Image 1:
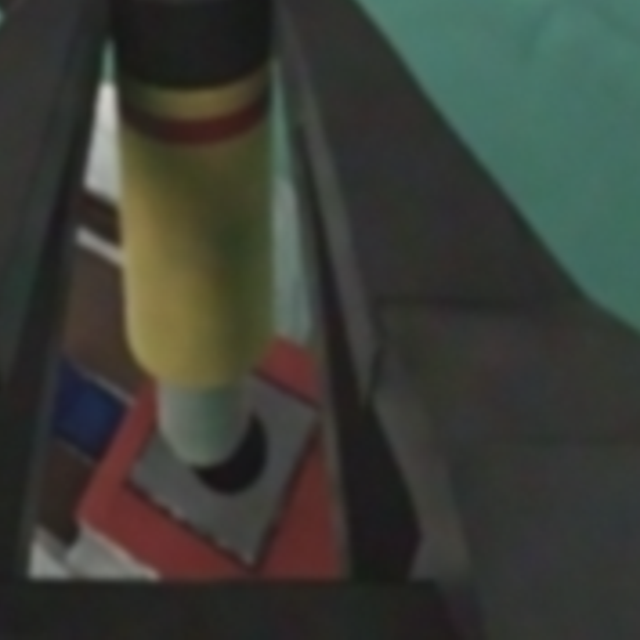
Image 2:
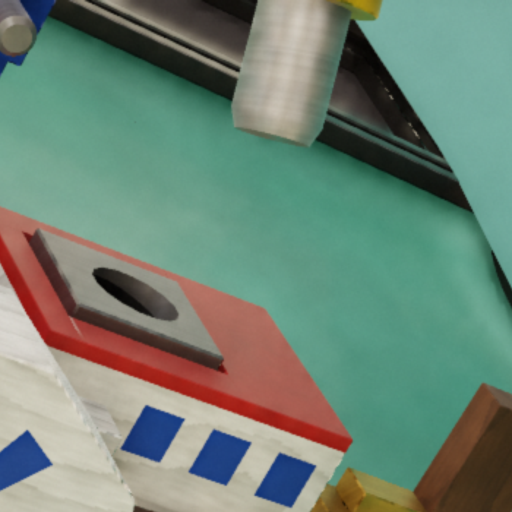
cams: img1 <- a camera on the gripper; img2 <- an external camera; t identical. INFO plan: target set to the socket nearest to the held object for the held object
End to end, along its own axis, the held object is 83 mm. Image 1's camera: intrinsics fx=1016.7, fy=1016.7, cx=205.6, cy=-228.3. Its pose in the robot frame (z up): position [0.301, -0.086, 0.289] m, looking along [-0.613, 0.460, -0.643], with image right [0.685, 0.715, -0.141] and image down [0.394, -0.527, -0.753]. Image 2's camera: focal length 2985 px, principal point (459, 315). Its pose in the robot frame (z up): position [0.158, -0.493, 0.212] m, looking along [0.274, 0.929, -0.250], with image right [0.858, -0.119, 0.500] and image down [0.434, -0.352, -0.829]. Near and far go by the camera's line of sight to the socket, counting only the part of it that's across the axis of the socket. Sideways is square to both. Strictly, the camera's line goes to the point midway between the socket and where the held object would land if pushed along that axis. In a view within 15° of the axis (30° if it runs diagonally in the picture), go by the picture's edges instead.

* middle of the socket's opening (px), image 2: (135, 294)
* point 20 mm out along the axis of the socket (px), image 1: (213, 408)
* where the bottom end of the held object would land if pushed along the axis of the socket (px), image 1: (231, 492)
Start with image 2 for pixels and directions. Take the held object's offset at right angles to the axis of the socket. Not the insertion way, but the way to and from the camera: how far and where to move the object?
3.5 mm farther from the camera
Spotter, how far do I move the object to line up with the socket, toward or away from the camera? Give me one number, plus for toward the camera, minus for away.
-3.5 mm
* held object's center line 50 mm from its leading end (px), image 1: (196, 165)
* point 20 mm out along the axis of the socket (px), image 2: (198, 184)
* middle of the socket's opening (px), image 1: (228, 447)
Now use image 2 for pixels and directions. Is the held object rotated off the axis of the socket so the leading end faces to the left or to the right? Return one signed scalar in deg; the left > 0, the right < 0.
-15
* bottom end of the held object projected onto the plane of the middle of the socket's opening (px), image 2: (167, 319)
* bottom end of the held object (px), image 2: (271, 137)
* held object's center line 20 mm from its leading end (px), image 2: (304, 7)
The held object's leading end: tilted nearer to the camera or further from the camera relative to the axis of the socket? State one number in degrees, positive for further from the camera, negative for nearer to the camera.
-18
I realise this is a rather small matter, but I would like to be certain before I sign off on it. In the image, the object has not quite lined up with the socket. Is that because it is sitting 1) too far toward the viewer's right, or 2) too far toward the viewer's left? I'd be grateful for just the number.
1
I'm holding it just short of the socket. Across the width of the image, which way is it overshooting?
To the right.
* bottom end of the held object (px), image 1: (204, 430)
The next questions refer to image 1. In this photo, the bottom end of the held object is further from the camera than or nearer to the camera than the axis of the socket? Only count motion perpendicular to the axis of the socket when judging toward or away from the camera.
nearer
